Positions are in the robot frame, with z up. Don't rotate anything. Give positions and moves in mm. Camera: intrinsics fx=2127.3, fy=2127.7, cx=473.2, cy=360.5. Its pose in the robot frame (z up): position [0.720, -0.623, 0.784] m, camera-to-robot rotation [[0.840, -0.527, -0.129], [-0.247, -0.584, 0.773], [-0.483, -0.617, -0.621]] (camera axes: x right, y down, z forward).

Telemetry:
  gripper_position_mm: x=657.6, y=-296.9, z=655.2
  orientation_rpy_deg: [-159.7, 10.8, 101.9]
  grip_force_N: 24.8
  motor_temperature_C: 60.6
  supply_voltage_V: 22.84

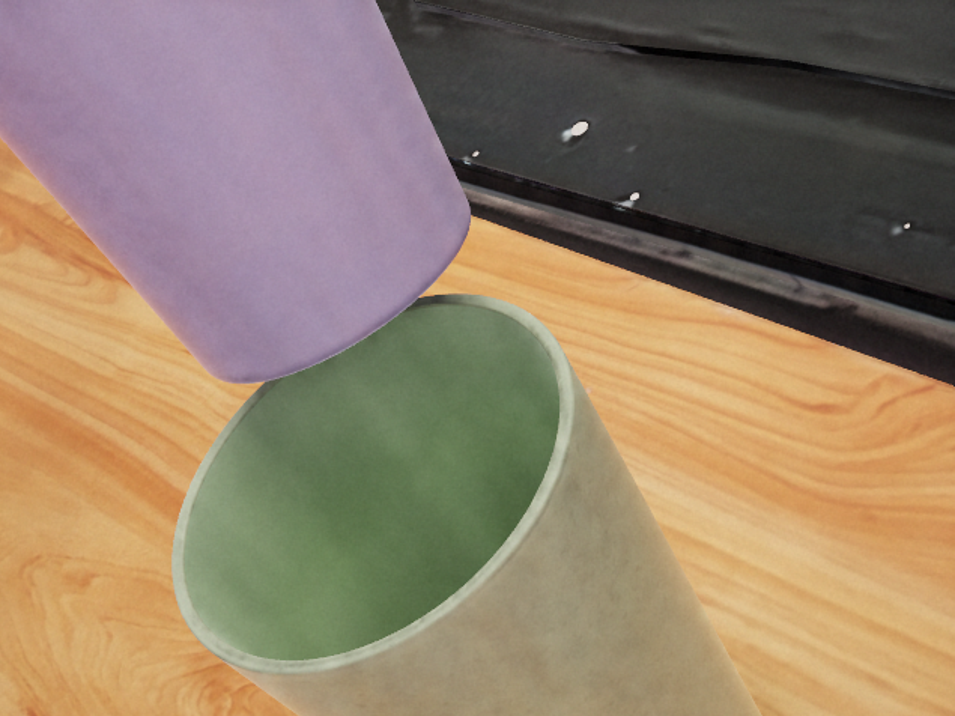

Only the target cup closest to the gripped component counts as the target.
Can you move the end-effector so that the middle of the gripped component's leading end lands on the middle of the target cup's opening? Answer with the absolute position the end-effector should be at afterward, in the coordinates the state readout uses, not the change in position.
x=646.5, y=-332.8, z=642.6
